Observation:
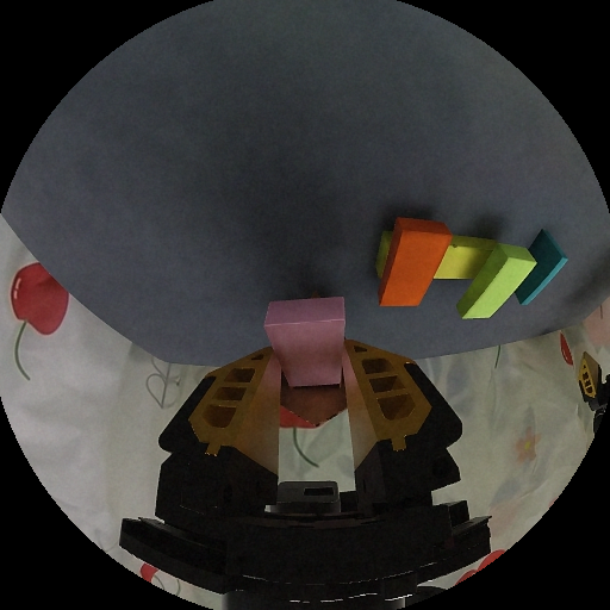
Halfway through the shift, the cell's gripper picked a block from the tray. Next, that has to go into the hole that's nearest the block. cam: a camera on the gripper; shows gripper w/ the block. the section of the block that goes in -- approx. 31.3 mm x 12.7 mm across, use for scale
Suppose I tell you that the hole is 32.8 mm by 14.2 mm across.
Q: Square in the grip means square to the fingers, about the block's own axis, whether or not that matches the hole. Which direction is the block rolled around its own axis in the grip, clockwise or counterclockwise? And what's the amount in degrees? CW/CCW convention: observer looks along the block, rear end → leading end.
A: 0.4° clockwise
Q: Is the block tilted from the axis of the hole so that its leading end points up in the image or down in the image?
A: down
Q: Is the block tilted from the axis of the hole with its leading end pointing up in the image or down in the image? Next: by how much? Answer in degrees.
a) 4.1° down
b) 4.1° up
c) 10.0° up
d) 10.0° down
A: d
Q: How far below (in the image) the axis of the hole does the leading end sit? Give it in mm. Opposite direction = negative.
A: -0.2
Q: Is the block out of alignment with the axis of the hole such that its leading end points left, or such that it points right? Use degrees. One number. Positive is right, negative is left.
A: 1.0
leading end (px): (315, 377)
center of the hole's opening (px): (315, 378)
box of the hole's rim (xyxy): [289, 366, 342, 388]
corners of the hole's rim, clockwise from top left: (290, 367), (341, 366), (342, 388), (289, 388)
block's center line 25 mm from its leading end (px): (312, 357)
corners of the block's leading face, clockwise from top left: (290, 369), (339, 366), (341, 384), (289, 387)
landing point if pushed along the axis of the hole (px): (315, 377)
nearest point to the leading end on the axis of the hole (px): (315, 377)
